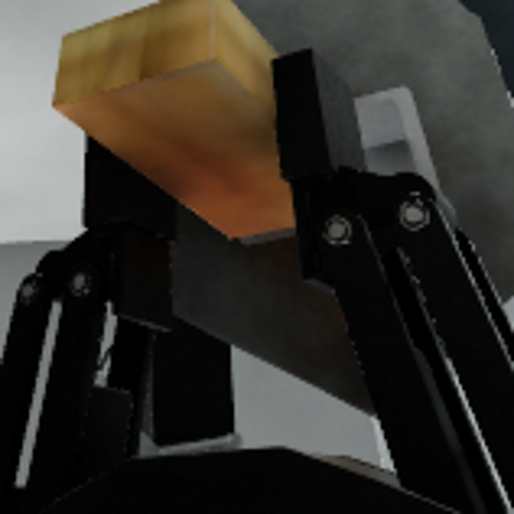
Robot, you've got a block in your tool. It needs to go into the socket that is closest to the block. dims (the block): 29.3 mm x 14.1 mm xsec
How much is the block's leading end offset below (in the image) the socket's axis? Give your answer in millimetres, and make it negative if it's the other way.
7.4
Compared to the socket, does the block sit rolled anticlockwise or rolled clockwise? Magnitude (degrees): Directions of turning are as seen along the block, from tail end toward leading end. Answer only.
clockwise, 2 deg
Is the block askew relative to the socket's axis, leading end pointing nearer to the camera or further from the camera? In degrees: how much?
nearer, 12 deg
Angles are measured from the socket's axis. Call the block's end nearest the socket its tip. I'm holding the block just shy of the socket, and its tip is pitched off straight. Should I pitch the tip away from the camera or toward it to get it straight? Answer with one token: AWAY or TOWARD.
AWAY
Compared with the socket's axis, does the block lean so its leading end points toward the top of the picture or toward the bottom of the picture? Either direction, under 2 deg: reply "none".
down
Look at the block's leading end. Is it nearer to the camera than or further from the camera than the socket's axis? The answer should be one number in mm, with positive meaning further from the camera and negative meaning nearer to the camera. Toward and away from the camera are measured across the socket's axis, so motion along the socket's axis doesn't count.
2.2
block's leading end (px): (294, 192)
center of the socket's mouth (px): (324, 166)
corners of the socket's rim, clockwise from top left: (236, 137), (395, 97), (425, 198), (253, 234)
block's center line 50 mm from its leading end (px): (162, 72)
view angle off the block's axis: 32 deg
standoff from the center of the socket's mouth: 3.4 mm
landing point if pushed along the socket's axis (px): (299, 195)
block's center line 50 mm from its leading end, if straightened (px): (185, 142)
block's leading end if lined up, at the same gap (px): (319, 163)
